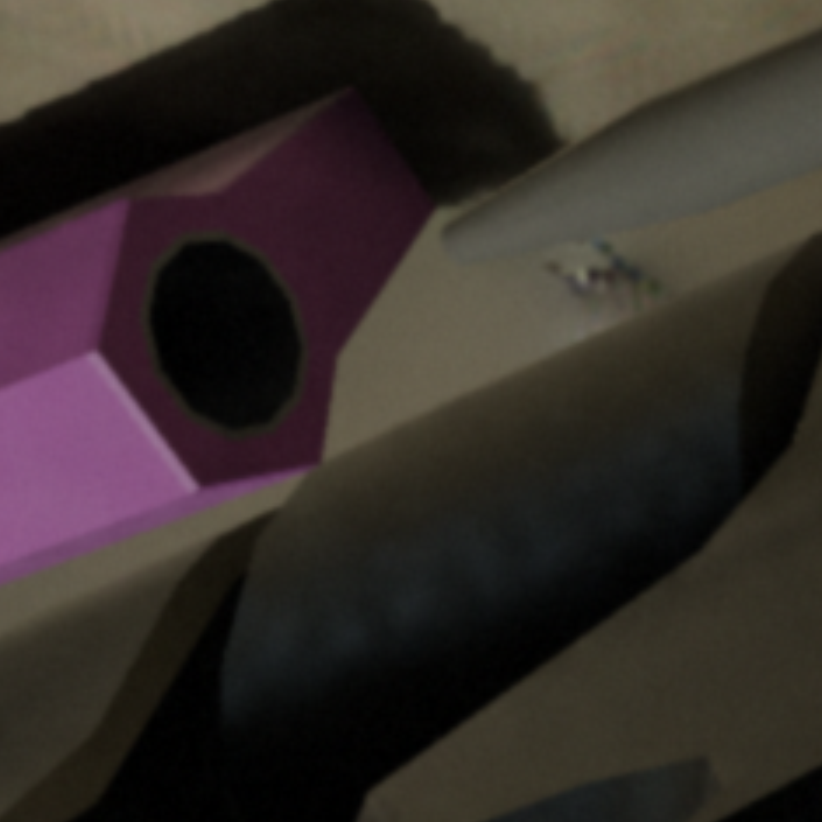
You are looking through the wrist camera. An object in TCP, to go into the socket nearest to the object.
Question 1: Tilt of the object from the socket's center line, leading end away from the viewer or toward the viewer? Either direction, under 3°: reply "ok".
away
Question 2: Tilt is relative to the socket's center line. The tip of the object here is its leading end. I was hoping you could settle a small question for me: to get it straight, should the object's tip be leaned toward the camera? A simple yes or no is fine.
Yes
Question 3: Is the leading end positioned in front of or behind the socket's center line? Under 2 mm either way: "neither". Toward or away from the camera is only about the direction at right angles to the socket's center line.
in front
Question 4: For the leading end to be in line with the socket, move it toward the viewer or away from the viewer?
away
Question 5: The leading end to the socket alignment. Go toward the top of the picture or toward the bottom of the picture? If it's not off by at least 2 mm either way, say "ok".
ok
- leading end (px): (460, 242)
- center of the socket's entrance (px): (227, 333)
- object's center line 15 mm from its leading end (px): (678, 154)
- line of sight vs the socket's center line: 47°
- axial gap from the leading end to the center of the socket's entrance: 18 mm
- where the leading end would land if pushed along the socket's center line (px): (188, 350)
